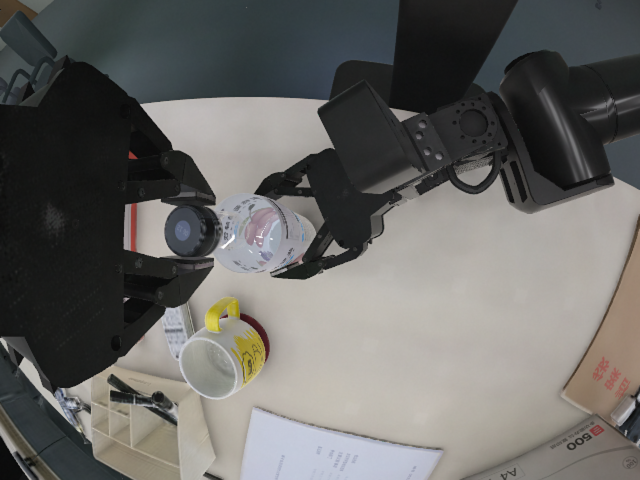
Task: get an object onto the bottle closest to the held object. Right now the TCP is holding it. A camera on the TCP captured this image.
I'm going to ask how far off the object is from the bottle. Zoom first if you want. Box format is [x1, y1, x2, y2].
[170, 180, 270, 280]
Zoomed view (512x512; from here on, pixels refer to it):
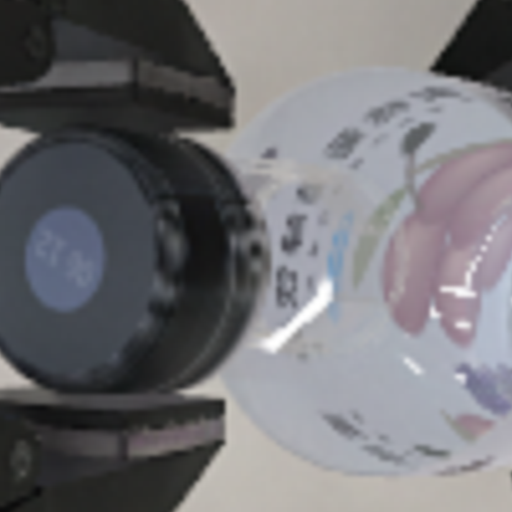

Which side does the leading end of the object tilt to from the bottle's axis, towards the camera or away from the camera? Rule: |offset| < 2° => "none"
none

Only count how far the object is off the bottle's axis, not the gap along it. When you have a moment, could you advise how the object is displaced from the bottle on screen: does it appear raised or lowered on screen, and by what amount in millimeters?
Lowered, 2.9 mm

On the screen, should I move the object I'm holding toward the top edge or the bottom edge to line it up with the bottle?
top

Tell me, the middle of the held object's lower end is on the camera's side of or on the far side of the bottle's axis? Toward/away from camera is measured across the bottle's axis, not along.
far side
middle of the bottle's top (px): (250, 251)
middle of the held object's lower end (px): (162, 264)
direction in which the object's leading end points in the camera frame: [0.16, 0.01, 0.99]
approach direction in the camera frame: [0.16, 0.03, 0.99]
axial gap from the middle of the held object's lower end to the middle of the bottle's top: 14.1 mm
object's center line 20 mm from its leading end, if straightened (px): (66, 253)
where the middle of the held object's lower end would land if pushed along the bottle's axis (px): (219, 270)
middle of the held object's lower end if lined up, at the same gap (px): (194, 243)
